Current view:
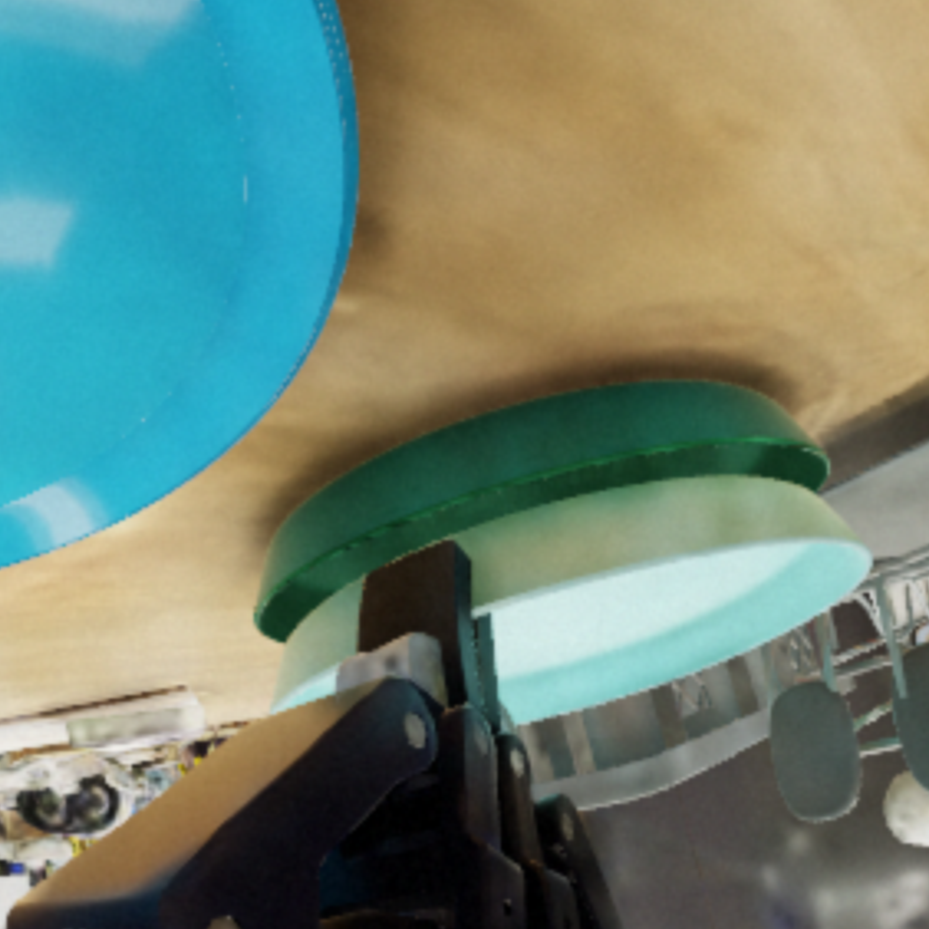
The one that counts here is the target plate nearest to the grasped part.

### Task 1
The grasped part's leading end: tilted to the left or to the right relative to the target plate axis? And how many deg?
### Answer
0°
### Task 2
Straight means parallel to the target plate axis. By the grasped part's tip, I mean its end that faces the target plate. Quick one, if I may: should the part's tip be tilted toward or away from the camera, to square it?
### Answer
Toward
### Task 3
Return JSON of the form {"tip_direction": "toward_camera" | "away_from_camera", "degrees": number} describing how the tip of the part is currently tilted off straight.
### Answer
{"tip_direction": "away_from_camera", "degrees": 7}
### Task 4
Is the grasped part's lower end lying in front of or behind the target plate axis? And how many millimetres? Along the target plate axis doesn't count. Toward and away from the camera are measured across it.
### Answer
Unclear from this view: somewhere between 21 mm in front and 1 mm behind. I'd look again from closer, or from another side.
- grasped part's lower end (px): (560,604)
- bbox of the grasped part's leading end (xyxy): [288, 470, 817, 684]
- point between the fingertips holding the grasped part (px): (430,572)
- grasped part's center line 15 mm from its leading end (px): (573,649)
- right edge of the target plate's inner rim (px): (811,490)
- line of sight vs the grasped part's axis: 75°
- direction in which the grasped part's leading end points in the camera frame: [-0.23, -0.91, 0.35]
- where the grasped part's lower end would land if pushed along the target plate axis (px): (549,566)
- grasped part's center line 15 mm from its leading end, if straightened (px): (573,650)
